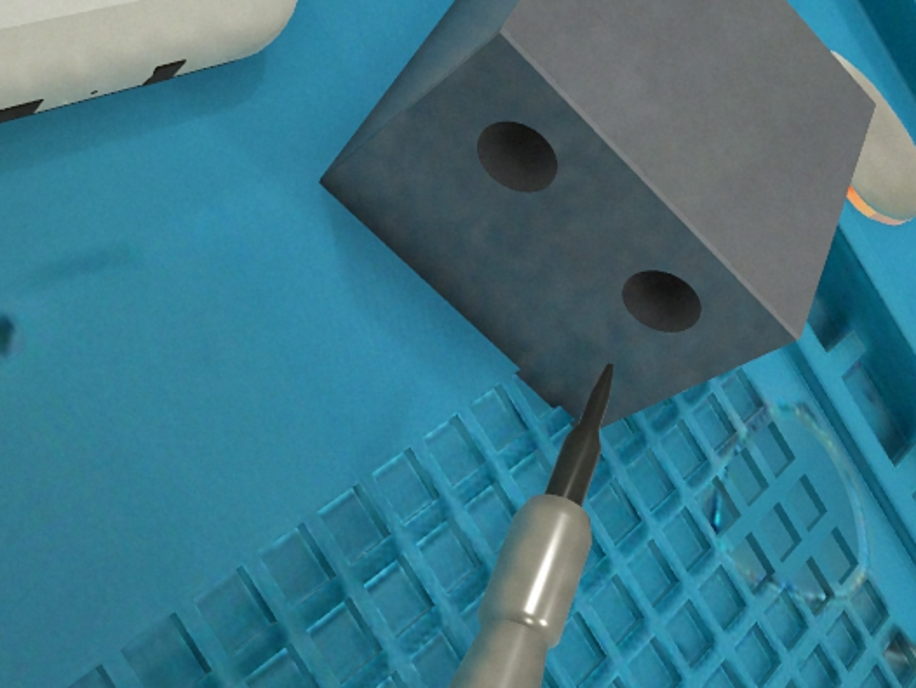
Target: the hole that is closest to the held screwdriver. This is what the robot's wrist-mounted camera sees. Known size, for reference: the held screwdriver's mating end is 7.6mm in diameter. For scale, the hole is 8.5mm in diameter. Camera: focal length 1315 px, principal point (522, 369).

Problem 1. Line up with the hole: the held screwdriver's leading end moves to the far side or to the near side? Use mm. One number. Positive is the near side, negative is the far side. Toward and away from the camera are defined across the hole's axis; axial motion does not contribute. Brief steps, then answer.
Leading end at (610, 365), hole at (661, 302)
Gap along the axis ≈ 8.9 mm
Pushed straight in, it lands at (636, 307)
Its miss has a component of 14.6 px to the far side
Scale that way ≈ 6.76 px/mm
Offset = 14.6 / 6.76 = 2.2 mm
Answer: +2.2

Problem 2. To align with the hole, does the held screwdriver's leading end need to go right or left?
right

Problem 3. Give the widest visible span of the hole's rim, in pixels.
82

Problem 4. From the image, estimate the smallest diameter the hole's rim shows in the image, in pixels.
58

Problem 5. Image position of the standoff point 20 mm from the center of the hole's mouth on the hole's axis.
(600, 442)

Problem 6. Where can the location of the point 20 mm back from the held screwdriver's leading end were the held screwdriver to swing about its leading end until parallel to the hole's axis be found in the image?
(542, 517)

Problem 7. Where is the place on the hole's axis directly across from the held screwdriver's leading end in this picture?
(635, 360)

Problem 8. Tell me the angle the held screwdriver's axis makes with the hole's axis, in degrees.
6
